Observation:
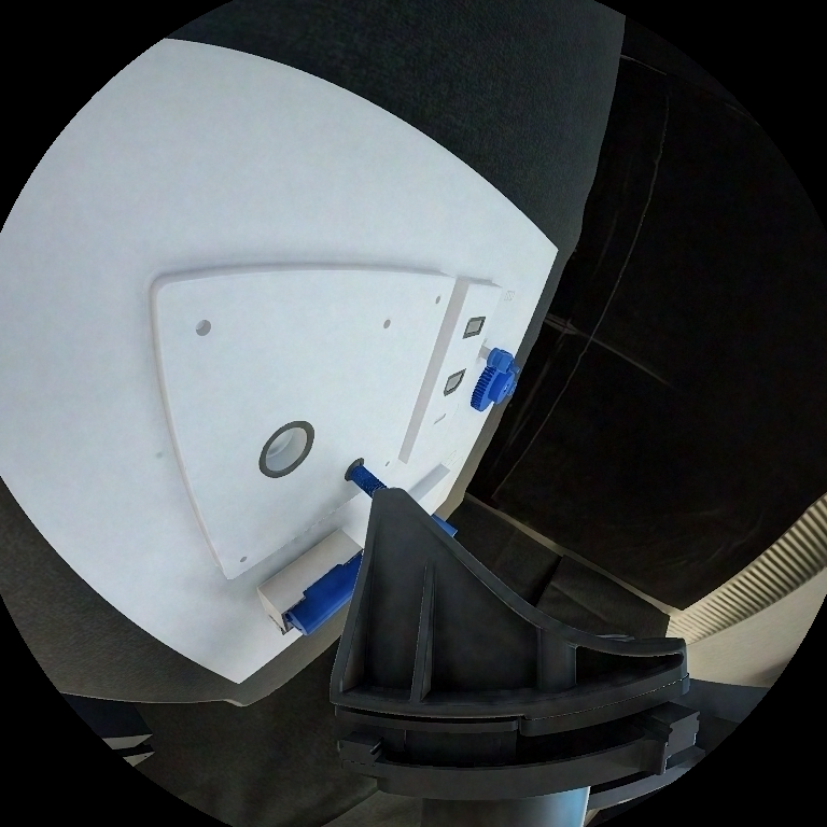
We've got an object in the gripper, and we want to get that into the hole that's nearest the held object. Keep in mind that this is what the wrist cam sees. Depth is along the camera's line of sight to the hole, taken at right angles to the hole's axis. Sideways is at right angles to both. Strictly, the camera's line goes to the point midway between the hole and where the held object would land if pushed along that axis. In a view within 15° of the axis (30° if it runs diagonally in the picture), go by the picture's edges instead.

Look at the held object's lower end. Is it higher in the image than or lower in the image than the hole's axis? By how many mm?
0 mm
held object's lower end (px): [356, 472]
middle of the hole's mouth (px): [354, 469]
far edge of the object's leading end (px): [360, 475]
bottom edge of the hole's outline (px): [348, 477]
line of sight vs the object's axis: 56°
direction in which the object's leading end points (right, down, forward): [-0.71, -0.45, 0.54]
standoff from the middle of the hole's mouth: 2 mm
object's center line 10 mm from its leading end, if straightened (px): [373, 485]
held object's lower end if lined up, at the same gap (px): [357, 471]
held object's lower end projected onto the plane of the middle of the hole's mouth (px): [354, 470]
